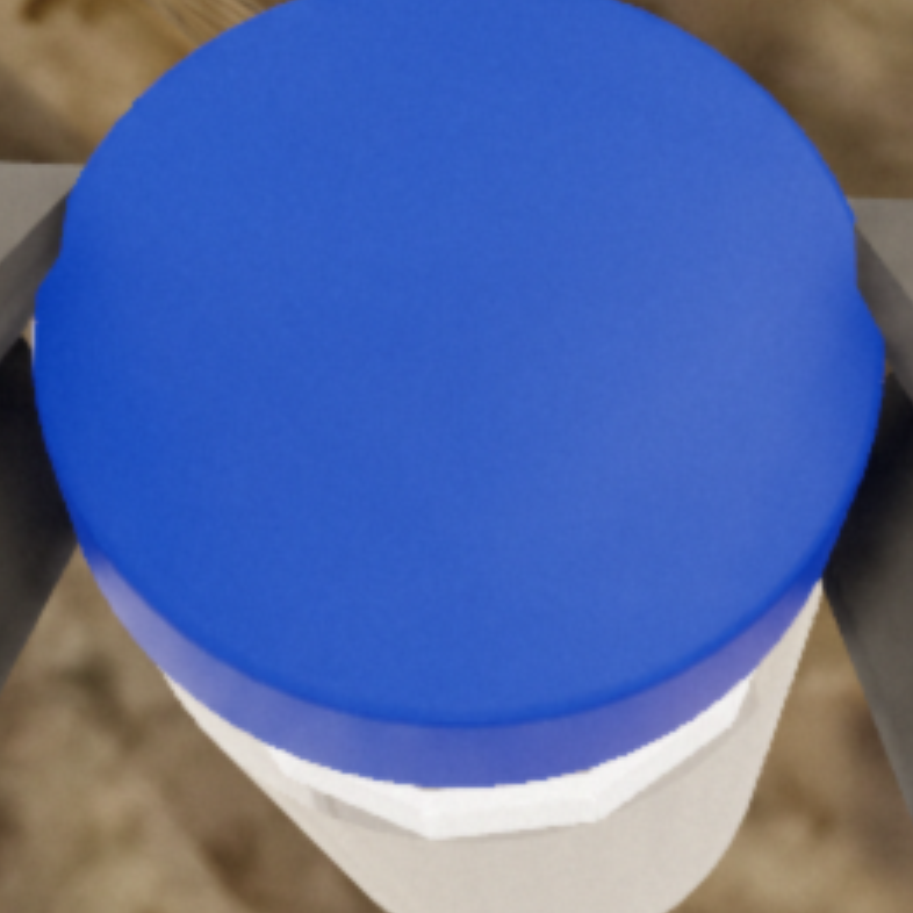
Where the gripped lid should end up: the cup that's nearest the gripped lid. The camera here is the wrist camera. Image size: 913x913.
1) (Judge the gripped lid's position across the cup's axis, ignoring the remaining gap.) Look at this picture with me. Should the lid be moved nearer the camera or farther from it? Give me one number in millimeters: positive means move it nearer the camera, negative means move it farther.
+2 mm
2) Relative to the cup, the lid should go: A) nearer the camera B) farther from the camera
A
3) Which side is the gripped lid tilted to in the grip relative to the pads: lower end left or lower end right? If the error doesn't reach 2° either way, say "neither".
neither
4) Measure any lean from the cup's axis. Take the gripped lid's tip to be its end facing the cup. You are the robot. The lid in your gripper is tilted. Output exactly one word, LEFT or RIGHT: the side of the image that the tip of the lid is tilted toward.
LEFT
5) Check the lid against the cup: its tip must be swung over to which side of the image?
Right
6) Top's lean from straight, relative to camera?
2° away from the camera.
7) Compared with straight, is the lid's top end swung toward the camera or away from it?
The top end is swung away from the camera.
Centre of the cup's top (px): (477, 502)
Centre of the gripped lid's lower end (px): (457, 409)
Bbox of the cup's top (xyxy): [167, 219, 794, 808]
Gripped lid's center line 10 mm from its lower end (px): (459, 322)
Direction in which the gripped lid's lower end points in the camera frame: [-0.02, 0.34, 0.94]
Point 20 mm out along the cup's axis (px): (445, 365)
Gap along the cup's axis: 10 mm
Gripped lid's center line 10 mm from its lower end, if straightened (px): (440, 333)
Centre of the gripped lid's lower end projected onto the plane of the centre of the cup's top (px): (472, 477)
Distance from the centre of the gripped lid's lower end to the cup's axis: 2 mm
